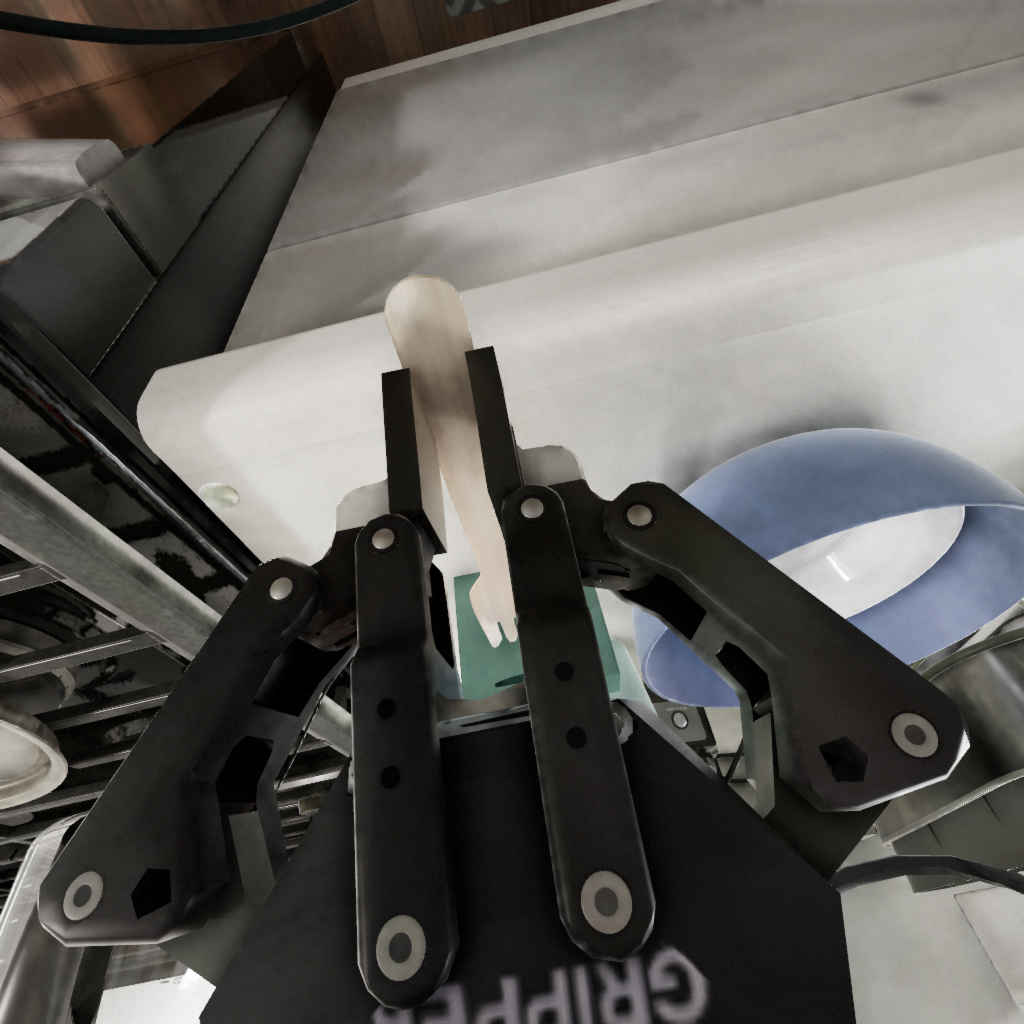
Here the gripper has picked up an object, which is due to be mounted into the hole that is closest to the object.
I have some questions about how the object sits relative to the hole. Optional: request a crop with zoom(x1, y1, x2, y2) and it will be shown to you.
zoom(380, 490, 660, 770)
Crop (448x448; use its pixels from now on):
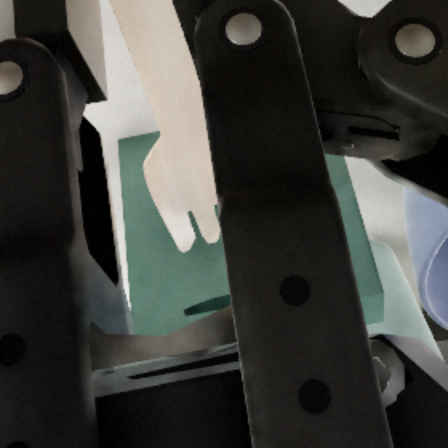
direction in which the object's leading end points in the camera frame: [0.15, 0.64, 0.75]
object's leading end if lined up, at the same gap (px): [224, 275]
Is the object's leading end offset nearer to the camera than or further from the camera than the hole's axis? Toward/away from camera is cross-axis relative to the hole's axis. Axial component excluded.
further
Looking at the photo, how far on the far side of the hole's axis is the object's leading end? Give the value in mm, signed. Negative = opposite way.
10
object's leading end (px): [225, 239]
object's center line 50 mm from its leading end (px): [196, 140]
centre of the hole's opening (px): [231, 300]
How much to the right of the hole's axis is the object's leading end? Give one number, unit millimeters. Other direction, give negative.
3
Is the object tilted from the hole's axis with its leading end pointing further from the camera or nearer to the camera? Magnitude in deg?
0°
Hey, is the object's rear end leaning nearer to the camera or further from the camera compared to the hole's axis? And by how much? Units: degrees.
0°
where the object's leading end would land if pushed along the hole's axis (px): [233, 265]
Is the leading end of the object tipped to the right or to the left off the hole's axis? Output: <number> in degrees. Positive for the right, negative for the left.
0
